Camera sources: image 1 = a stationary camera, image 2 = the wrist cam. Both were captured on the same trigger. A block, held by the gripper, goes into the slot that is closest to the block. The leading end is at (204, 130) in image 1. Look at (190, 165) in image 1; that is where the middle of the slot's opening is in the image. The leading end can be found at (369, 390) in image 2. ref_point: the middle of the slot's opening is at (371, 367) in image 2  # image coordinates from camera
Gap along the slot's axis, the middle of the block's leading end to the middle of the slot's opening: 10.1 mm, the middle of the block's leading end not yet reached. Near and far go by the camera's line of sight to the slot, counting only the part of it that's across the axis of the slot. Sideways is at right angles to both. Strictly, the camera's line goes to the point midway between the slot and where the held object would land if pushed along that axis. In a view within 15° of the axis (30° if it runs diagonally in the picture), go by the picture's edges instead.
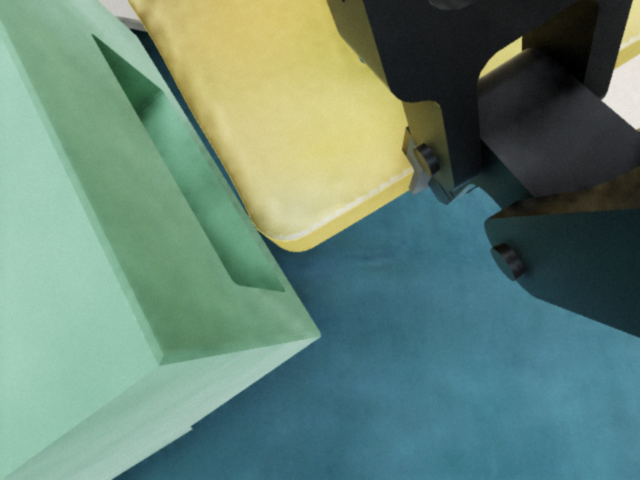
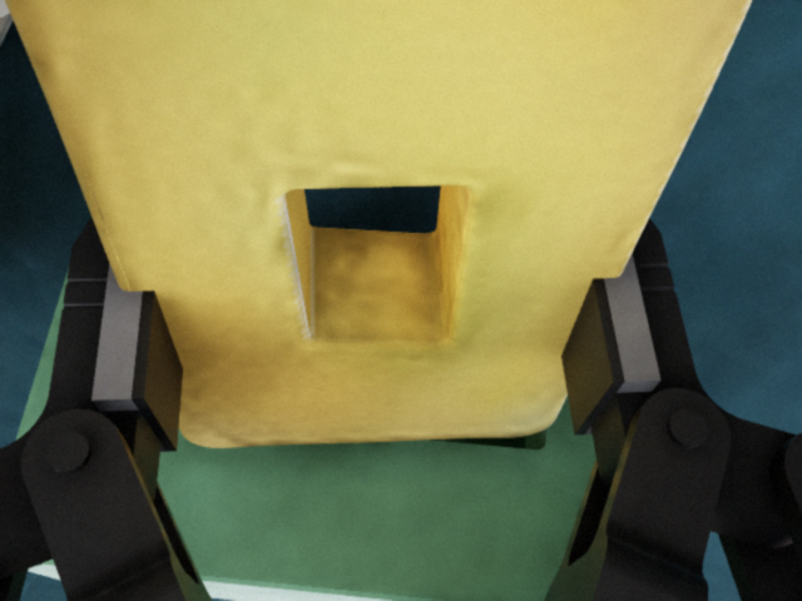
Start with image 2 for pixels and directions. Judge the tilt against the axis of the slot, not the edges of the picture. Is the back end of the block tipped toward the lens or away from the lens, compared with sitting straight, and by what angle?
Away from the lens, 8.5°
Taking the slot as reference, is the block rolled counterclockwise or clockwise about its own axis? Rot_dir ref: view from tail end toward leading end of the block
counterclockwise
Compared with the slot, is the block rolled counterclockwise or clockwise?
counterclockwise
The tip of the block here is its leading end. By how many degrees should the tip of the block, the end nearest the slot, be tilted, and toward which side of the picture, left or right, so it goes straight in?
4.8° to the right
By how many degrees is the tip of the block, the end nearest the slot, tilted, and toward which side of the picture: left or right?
4.8° to the left
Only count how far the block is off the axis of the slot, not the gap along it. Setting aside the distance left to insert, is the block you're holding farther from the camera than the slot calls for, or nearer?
Nearer
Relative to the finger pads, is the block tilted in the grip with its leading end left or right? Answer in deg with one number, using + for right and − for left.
-0.2
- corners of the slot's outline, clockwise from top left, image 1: (89, 31), (163, 91), (286, 292), (234, 284)
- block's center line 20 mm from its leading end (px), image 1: (277, 88)
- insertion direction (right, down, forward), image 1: [-0.80, 0.58, 0.12]
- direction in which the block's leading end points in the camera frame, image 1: [-0.86, 0.51, -0.02]
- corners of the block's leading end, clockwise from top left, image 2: (213, 343), (516, 334), (533, 439), (205, 452)
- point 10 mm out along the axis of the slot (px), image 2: (369, 350)
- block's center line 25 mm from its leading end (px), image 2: (371, 325)
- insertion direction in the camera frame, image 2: [0.01, 0.43, 0.91]
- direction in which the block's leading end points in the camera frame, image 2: [-0.05, 0.56, 0.83]
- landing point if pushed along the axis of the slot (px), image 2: (371, 405)
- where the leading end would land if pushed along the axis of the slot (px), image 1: (172, 156)
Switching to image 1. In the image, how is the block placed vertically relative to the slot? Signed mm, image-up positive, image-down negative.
+4.4 mm
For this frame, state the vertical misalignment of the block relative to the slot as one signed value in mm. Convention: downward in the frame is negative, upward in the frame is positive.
+4.4 mm
